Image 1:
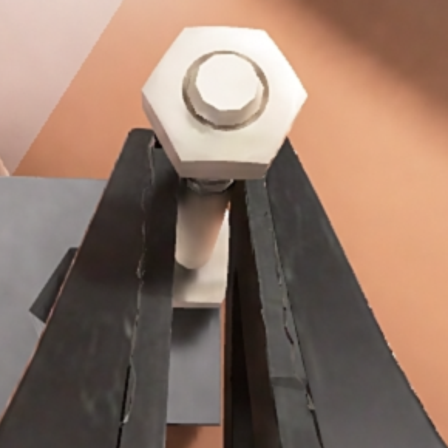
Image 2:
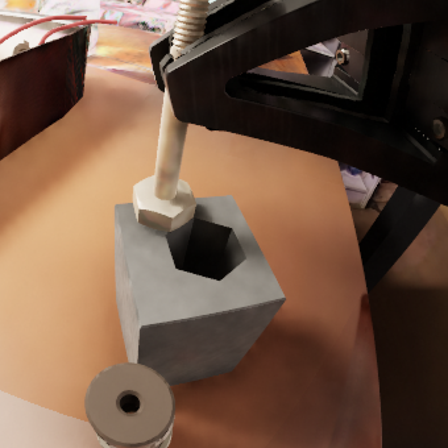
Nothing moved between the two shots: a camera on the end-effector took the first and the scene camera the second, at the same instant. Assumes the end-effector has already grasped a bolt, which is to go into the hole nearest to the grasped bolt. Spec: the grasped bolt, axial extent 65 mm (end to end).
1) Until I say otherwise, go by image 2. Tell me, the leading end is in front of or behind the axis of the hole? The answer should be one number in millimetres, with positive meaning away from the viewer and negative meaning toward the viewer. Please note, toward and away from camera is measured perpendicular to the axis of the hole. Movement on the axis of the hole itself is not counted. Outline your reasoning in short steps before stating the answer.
Leading end at [162, 210], hole at [206, 247]
Gap along the axis ≈ 0.4 mm
Pushed straight in, it lands at [162, 211]
Its miss has a component of 25.6 px away from the viewer
Scale that way ≈ 2.8 px/mm
Offset = 25.6 / 2.8 = 9.1 mm
Answer: 9.1
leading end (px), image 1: [191, 257]
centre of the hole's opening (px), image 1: [98, 312]
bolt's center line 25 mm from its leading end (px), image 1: [199, 216]
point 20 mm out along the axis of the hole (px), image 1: [86, 291]
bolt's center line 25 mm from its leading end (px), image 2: [173, 128]
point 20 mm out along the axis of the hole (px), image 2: [224, 185]
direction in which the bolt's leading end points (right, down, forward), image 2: [-0.17, 0.72, 0.68]
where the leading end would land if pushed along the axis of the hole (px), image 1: [191, 257]
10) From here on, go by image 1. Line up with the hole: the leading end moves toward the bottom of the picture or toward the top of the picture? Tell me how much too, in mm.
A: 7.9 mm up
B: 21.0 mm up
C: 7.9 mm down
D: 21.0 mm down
C
